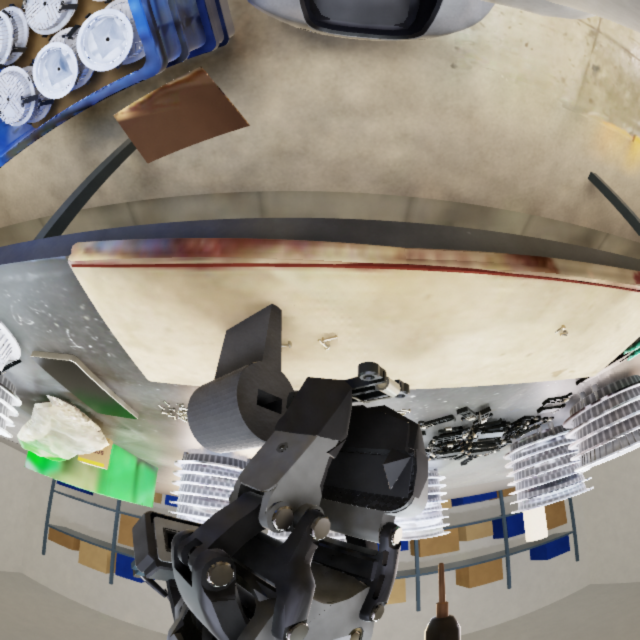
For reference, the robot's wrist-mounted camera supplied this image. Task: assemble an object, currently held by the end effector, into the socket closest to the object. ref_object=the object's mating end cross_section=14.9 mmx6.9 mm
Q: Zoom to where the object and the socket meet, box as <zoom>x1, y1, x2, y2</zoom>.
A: <zoom>230, 330, 410, 510</zoom>
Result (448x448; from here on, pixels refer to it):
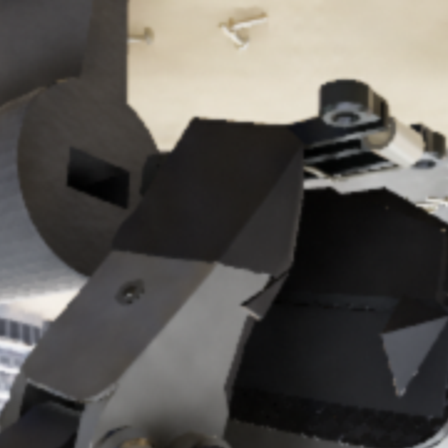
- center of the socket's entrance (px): (99,178)
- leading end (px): (169,186)
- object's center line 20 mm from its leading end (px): (257,170)
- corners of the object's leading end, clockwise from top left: (142,157), (197,179), (195,214), (138,194)
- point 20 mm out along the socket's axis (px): (174,154)
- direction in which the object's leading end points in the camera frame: [-0.77, 0.30, 0.57]
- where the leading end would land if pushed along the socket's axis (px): (98,207)
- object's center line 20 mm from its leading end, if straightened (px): (258,159)
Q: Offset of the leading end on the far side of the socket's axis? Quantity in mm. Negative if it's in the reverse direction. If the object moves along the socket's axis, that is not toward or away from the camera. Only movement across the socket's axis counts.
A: -2.8
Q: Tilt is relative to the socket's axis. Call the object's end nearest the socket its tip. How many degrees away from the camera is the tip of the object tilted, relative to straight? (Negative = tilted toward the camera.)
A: 4°
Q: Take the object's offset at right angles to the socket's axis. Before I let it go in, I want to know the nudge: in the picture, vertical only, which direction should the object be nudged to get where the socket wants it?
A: Up
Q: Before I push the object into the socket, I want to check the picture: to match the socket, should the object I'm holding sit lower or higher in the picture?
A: higher
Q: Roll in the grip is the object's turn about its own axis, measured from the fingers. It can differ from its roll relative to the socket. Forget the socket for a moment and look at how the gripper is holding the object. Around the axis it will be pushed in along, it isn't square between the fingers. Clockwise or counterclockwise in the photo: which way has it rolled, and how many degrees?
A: counterclockwise, 7 degrees
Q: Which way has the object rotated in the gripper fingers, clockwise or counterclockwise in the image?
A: Counterclockwise
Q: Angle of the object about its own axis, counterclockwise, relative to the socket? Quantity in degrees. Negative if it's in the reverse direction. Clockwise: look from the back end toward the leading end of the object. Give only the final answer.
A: 1
